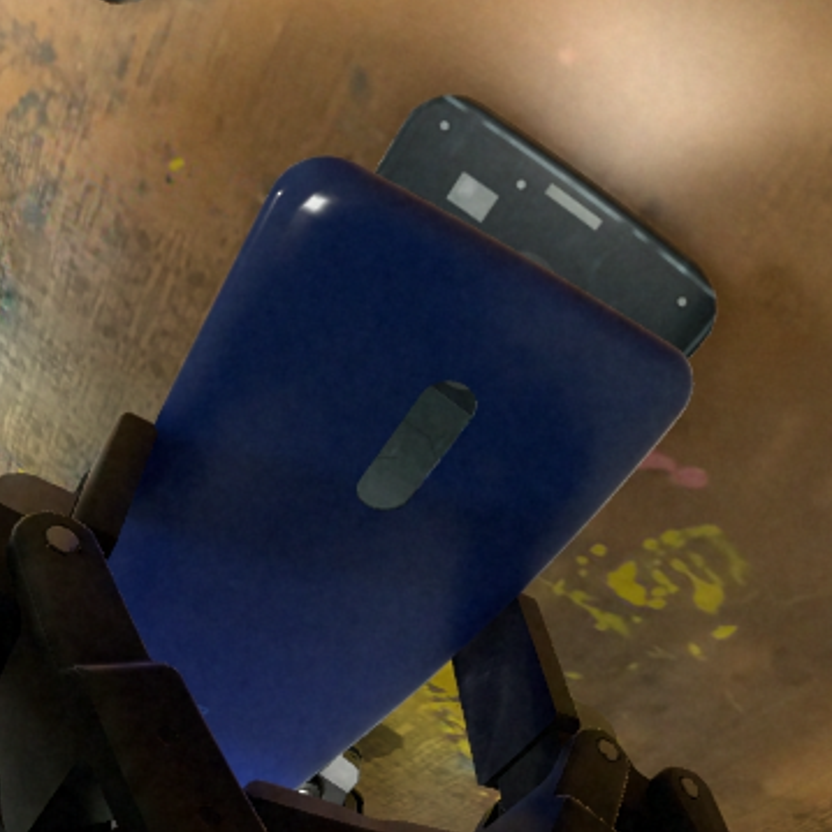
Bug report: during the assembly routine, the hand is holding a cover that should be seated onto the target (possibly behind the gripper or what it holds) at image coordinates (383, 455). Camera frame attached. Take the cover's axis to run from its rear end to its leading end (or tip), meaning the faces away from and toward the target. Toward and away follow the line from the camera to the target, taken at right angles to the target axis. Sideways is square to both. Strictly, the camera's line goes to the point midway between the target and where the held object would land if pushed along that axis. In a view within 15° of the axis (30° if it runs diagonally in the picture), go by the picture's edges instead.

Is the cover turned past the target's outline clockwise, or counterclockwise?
counterclockwise
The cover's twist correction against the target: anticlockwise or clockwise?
The twist correction is clockwise.
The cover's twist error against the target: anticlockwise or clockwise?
The twist error is anticlockwise.
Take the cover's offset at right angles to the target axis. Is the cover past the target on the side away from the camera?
Yes
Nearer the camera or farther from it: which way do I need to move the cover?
Nearer the camera.
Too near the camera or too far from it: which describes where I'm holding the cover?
Too far from it.
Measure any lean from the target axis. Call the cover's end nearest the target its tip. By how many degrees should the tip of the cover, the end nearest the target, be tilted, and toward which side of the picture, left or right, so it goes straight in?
19° to the right
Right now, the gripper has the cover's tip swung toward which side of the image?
Left
